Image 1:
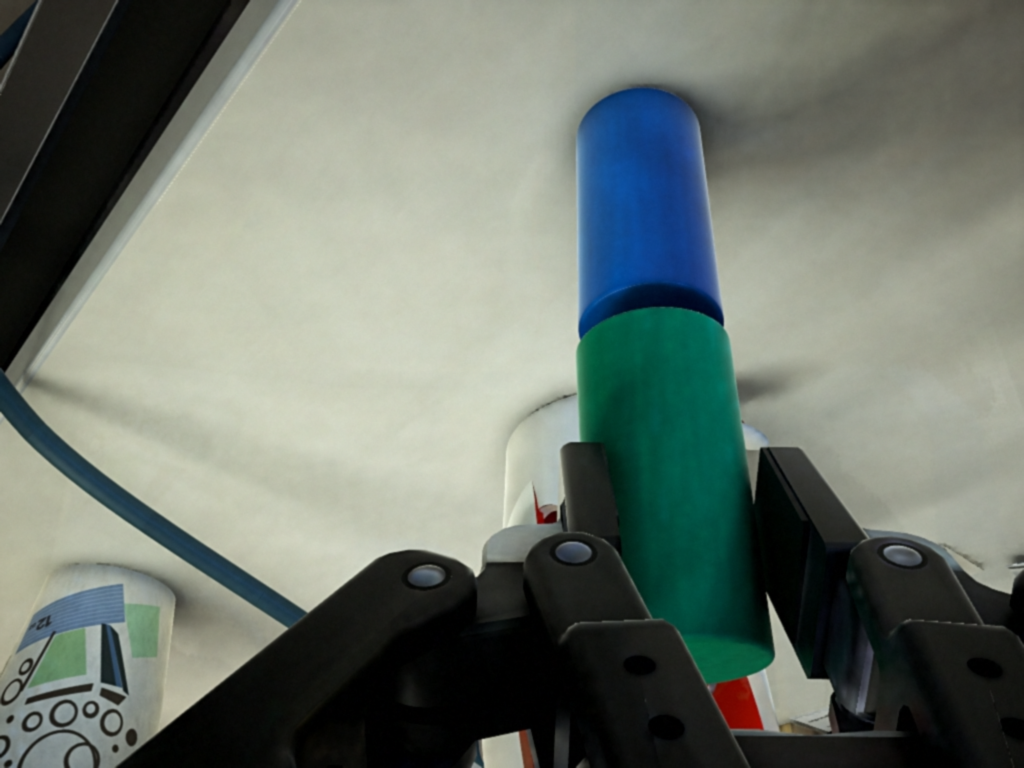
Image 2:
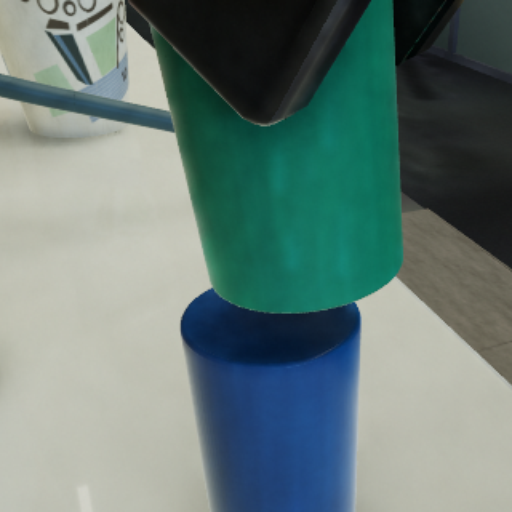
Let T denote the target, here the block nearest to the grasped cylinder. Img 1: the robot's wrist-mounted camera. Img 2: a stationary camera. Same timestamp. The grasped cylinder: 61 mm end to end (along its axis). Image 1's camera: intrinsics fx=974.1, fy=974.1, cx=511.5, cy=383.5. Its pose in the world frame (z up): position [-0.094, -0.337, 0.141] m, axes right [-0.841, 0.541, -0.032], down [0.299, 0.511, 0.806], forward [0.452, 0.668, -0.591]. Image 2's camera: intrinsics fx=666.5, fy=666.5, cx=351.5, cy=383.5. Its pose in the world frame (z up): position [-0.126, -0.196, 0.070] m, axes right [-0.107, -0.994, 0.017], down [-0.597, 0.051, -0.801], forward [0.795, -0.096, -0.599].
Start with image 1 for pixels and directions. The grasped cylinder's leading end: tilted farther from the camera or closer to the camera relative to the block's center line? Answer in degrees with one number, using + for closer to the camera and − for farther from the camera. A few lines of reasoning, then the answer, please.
If it were straight, the grasped cylinder would be seen about 52° from end-on
It's seen about 58° from end-on
Its back end leans 58 - 52 = 6° farther from the camera, so its leading end points closer to the camera
Answer: 6
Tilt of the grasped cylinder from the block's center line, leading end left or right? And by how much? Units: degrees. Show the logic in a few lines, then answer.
Leading end at [652, 349]
50 mm back along its center line: [675, 600]
If it were straight, that would be at [668, 590]
The difference has a component of 6.7 px right
At about 6.12 px/mm, that's 6.7 / 6.12 = 1.1 mm
Its back end leans asin(1.1 / 50) = 1° that way, so its leading end points left
Answer: 1 deg left
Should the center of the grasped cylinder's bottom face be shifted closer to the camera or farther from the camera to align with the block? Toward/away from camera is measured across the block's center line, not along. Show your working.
Image 1: leading end at [652, 349], block at [650, 331]
Image 2: leading end at [306, 266], block at [271, 314]
Let g be the gap along the axis, d the offset away from image 1's camera, and s the offset to the right in image 1
s ≈ 0.0 mm
In image 1 it looks 3.5 mm out along the axis: 0.78 g + 0.63 d = 3.5
In image 2 it looks 5.9 mm across the axis (right is positive): -0.91 d - 0.42 s = 5.9
Solving: g = 9.7 mm, d = -6.5 mm
Answer: Farther
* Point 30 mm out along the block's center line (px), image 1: [659, 456]
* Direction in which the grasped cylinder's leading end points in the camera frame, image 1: [-0.01, -0.86, 0.51]
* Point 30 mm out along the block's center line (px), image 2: [259, 125]
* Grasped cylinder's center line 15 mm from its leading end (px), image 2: [293, 169]
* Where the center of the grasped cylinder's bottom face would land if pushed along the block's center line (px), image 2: [308, 320]
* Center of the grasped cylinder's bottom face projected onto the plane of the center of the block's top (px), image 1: [649, 311]
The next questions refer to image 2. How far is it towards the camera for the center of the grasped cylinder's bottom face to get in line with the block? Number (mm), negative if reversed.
-2.6
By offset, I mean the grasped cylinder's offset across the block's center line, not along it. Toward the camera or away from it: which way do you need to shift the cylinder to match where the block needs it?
Away
